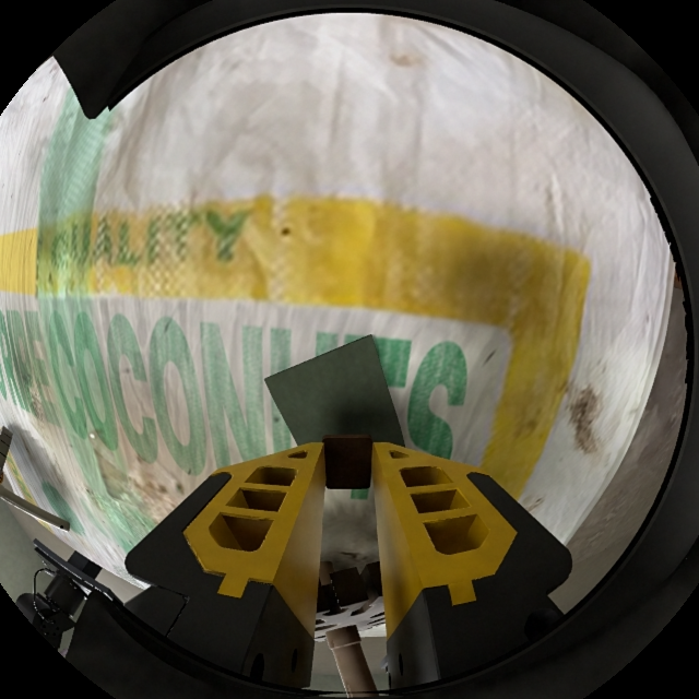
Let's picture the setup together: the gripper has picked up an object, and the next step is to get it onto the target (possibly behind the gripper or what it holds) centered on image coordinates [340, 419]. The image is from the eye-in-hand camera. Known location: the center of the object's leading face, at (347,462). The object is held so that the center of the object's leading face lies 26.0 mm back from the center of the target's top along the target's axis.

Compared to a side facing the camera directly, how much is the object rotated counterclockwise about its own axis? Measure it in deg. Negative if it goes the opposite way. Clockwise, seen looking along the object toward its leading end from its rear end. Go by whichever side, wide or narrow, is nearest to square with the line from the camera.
1
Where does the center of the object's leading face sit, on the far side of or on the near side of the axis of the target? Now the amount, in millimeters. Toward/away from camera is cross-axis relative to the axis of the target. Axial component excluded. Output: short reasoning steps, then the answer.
Leading end at (347,462), target at (340,419)
Gap along the axis ≈ 26.0 mm
Pushed straight on, it lands at (348,424)
Its miss has a component of 4.0 px to the far side
Scale that way ≈ 2.05 px/mm
Offset = 4.0 / 2.05 = 2.0 mm
=> Far side, 2.0 mm
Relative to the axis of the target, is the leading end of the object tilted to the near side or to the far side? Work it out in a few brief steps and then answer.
Leading end at (347,462)
10 mm back along its center line: (347,482)
If it were straight, that would be at (347,481)
The difference has a component of 1.4 px to the far side
At about 2.3 px/mm, that's 1.4 / 2.3 = 0.6 mm
Its rear end leans asin(0.6 / 10) = 3° that way, so its leading end points to the near side
=> Near side
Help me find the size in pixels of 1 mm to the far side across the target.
2.1
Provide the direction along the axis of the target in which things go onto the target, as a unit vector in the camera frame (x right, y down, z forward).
[0.00, -0.27, 0.96]
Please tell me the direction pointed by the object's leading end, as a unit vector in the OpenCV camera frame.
[0.00, -0.33, 0.94]
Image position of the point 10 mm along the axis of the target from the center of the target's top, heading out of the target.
(340,432)
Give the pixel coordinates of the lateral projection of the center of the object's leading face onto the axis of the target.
(338,457)
